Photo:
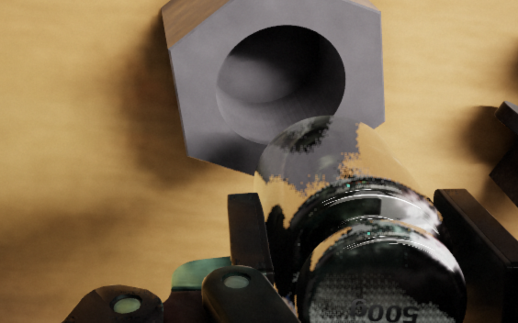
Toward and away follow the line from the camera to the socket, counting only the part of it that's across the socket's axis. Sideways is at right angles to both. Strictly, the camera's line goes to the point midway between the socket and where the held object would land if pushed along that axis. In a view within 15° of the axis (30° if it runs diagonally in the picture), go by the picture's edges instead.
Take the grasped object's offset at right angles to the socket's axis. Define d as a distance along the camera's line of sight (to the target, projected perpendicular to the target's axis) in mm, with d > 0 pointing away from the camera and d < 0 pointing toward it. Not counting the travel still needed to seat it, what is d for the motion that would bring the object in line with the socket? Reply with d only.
-15.0
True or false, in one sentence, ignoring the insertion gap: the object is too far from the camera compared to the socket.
True, it is too far from the camera.
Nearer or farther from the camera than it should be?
farther
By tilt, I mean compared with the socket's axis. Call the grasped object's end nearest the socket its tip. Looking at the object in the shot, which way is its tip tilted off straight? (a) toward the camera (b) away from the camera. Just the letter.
b
